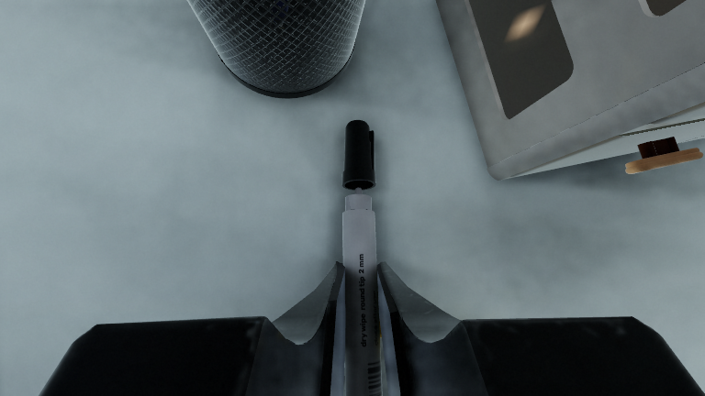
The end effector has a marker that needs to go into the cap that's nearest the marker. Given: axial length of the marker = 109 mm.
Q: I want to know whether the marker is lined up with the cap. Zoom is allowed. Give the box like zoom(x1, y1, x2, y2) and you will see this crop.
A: zoom(300, 160, 420, 280)
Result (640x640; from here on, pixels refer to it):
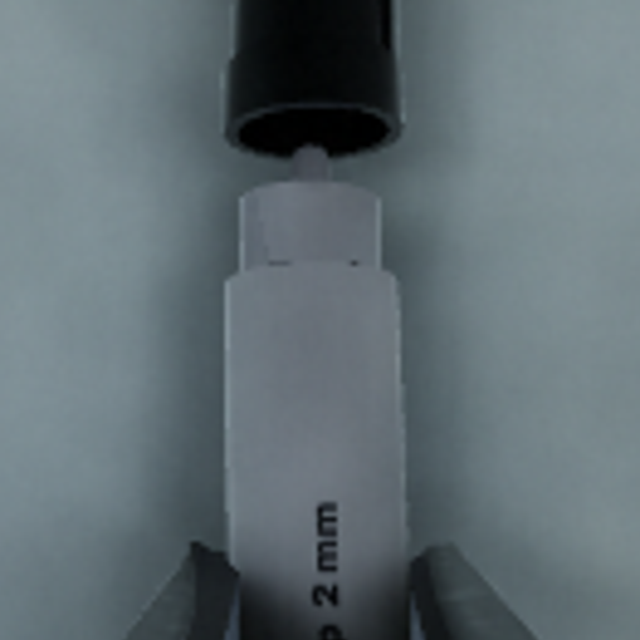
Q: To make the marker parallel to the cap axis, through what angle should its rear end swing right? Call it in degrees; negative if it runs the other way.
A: 0
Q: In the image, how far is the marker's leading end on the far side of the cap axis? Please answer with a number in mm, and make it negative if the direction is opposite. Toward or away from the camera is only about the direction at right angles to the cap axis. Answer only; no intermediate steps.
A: 1.6
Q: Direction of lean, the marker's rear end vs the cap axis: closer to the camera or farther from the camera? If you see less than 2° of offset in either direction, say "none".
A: none
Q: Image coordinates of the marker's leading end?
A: [310, 145]
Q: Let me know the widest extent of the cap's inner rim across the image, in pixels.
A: 152
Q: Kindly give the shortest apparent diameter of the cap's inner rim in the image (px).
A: 50
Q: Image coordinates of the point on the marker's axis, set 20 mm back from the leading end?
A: [316, 359]
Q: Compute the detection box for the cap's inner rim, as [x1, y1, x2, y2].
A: [237, 106, 389, 157]
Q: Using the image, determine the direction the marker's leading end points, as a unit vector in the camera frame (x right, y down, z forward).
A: [-0.02, -0.96, 0.29]
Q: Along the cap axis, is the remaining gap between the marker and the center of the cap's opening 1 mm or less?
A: yes
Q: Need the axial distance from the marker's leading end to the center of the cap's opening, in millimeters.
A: 0.7
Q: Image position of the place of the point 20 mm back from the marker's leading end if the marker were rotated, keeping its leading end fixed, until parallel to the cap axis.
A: [316, 359]
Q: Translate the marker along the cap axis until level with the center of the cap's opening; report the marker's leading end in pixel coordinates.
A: [310, 138]
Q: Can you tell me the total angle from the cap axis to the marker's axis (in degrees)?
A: 0
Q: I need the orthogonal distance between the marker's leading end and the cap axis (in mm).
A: 1.6
